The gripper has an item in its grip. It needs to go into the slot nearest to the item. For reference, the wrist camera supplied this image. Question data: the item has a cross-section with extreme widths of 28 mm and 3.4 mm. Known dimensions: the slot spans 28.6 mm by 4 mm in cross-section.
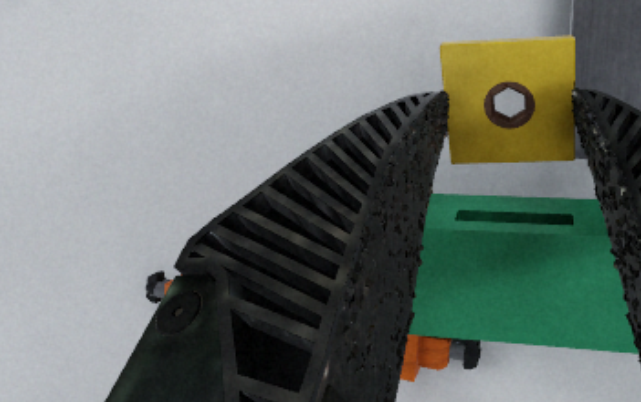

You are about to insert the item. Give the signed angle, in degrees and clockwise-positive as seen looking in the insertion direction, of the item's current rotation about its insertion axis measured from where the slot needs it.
-5°
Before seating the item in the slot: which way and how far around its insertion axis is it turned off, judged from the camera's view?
counterclockwise 5°
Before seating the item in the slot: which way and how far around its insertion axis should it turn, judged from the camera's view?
clockwise 5°
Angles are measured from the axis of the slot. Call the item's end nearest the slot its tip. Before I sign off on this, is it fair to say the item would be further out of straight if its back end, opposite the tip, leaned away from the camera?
Yes
